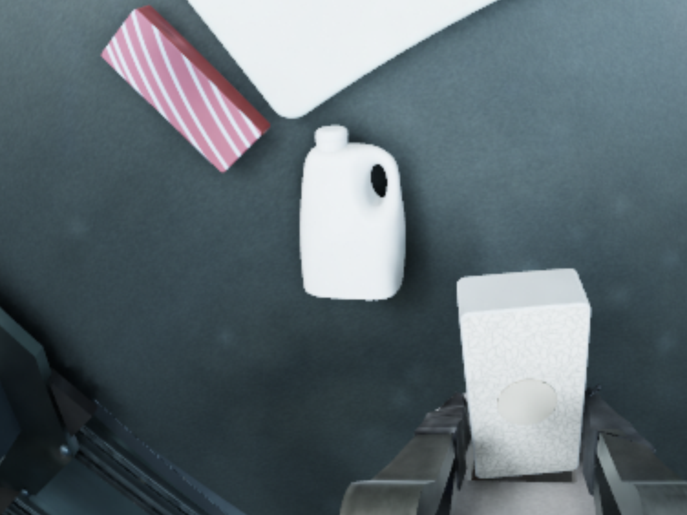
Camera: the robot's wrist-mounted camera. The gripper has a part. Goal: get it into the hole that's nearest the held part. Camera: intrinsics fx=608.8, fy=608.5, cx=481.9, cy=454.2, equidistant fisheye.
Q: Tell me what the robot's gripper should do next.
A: Roll the part 8.1° clockwise, as seen from its tail end. Then guide it straight in.

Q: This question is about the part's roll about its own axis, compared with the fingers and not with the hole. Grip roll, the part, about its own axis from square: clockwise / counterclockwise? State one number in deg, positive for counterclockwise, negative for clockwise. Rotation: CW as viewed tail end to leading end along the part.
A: 6.8

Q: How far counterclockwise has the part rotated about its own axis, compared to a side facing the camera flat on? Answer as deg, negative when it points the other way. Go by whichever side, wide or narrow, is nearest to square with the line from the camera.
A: 7.0
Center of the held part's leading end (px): (523, 454)
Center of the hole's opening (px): (522, 458)
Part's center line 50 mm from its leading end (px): (523, 344)
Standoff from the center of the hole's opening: 1.8 mm
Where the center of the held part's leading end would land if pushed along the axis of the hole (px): (523, 457)
